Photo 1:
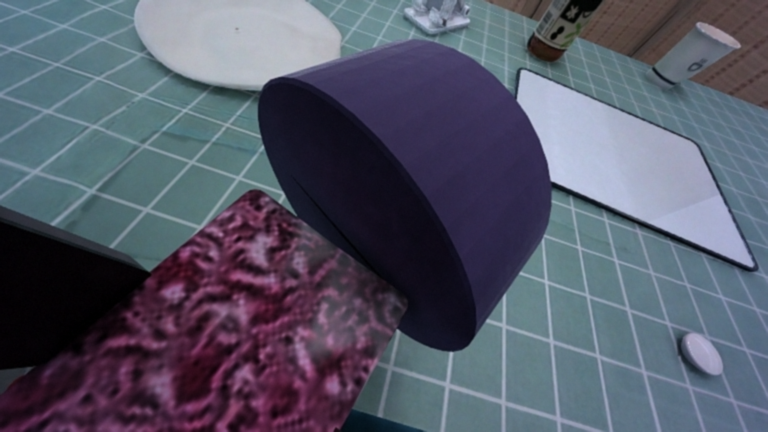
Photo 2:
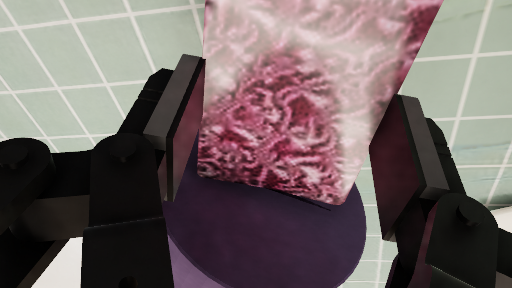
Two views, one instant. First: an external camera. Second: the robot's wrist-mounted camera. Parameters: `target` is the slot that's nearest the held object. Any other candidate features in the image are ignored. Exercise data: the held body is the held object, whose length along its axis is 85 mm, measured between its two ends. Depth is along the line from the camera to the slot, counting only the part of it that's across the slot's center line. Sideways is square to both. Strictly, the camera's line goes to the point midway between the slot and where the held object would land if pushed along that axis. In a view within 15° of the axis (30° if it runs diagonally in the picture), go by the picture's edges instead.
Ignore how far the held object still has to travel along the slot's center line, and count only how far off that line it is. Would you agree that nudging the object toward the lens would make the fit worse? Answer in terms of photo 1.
Yes
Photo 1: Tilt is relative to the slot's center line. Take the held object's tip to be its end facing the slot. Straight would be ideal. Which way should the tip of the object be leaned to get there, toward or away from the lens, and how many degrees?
Toward the lens, 2°
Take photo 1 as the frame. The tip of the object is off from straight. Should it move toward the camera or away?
toward
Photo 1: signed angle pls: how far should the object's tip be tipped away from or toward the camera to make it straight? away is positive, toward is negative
-2°
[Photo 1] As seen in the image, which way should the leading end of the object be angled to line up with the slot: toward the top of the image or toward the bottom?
bottom
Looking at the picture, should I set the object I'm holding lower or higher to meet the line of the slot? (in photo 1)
lower
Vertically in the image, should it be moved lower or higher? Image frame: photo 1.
Lower
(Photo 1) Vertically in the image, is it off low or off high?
High
